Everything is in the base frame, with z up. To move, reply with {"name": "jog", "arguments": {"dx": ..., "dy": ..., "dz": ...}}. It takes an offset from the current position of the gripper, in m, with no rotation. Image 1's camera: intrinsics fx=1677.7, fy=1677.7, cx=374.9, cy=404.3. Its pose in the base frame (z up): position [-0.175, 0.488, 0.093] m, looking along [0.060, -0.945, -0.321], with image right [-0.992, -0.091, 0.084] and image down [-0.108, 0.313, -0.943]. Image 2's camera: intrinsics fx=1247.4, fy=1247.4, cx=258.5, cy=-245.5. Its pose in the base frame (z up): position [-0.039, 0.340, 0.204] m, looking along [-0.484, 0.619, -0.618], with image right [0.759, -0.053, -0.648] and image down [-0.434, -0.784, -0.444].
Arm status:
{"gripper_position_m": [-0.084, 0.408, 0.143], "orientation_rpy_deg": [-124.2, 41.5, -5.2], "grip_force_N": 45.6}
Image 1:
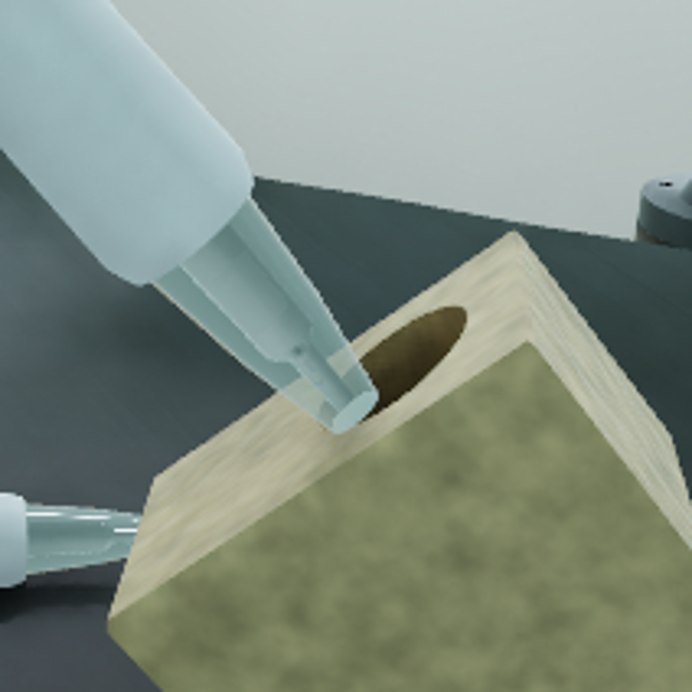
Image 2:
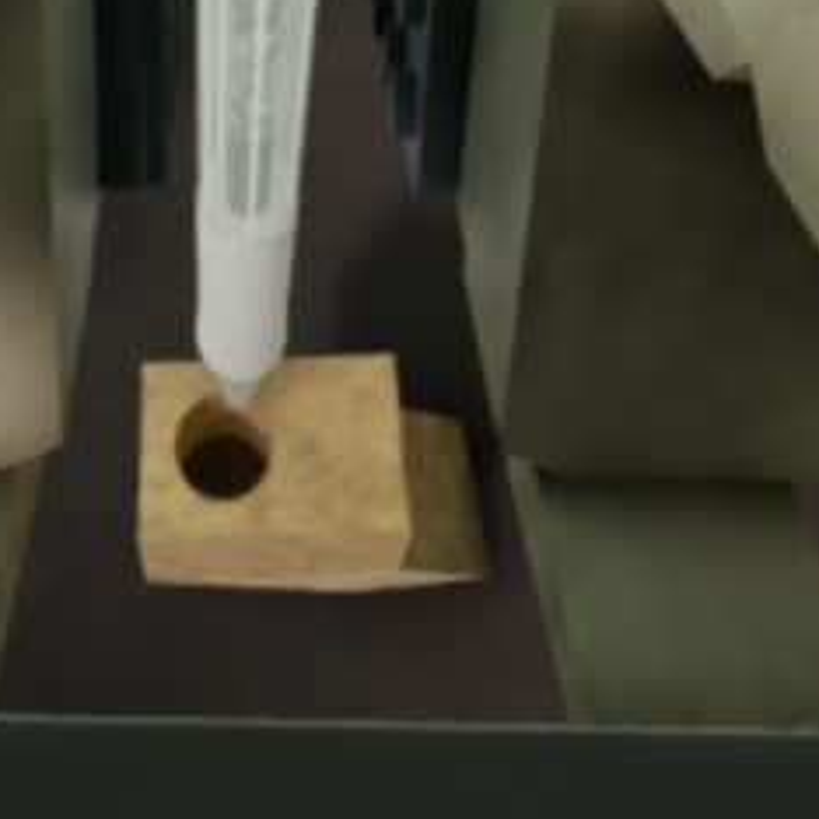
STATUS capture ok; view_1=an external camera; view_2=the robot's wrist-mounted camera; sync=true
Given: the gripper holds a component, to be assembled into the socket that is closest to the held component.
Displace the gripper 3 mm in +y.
{"name": "jog", "arguments": {"dx": 0.000, "dy": 0.003, "dz": 0.000}}
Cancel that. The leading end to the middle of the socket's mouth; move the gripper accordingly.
{"name": "jog", "arguments": {"dx": -0.002, "dy": -0.006, "dz": 0.001}}
